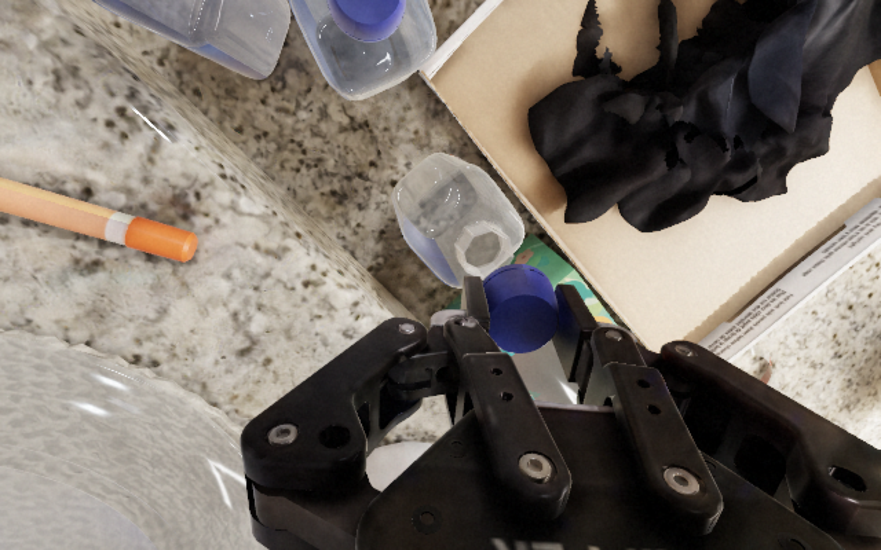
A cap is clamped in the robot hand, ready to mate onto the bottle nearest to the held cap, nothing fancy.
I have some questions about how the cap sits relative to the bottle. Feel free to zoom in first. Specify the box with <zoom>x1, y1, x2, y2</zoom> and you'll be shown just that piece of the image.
<zoom>400, 180, 600, 380</zoom>
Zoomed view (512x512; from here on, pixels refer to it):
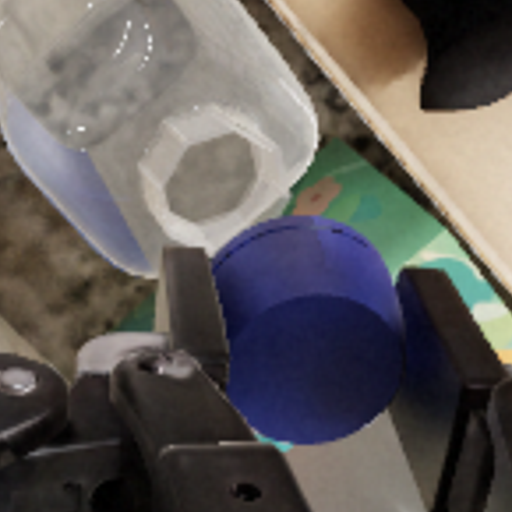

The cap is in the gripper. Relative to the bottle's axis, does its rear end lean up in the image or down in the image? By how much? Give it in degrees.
down, 4.9°

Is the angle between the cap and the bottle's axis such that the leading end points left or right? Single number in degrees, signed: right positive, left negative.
10.4

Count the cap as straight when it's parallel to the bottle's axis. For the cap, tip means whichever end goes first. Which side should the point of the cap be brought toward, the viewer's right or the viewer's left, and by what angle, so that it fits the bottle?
The viewer's left, 10.4°

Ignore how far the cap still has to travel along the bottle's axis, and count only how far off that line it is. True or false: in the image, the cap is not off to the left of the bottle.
True

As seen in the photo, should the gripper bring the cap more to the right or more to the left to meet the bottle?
It should bring it more to the left.

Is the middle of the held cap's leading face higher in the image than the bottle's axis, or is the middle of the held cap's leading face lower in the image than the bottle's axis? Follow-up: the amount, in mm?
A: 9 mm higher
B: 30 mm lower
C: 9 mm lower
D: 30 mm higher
C
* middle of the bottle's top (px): (224, 192)
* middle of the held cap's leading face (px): (292, 302)
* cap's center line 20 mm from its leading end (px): (312, 366)
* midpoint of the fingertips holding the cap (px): (294, 315)
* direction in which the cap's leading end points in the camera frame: [0.02, -0.41, 0.91]
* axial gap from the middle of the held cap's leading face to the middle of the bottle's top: 31 mm
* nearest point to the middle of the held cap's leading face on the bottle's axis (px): (277, 248)
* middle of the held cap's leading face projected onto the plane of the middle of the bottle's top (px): (237, 240)
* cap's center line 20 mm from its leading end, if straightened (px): (337, 354)
